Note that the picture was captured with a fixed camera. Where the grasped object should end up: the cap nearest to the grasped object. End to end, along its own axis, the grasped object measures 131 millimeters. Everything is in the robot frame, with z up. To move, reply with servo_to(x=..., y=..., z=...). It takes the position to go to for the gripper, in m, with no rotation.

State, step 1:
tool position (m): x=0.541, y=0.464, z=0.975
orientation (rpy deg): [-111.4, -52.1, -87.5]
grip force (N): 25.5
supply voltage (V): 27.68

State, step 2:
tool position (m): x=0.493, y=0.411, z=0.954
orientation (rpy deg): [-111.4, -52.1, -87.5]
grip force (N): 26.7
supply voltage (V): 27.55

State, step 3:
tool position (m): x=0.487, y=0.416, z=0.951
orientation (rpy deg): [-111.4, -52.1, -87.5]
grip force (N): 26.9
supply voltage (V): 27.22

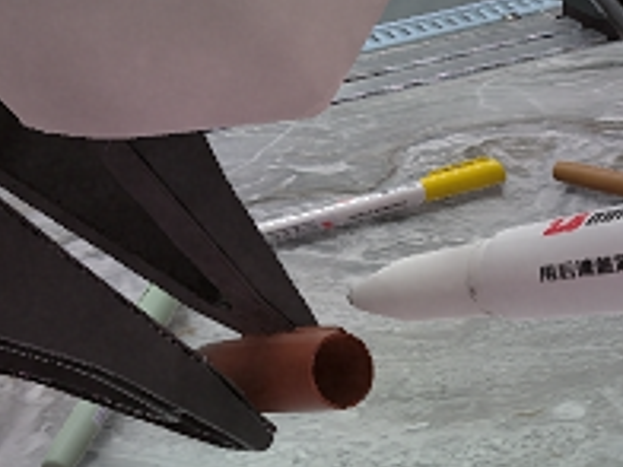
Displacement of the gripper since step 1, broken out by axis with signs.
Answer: x=-0.054, y=-0.048, z=-0.024
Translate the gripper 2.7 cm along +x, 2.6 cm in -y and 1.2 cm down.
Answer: servo_to(x=0.514, y=0.390, z=0.939)
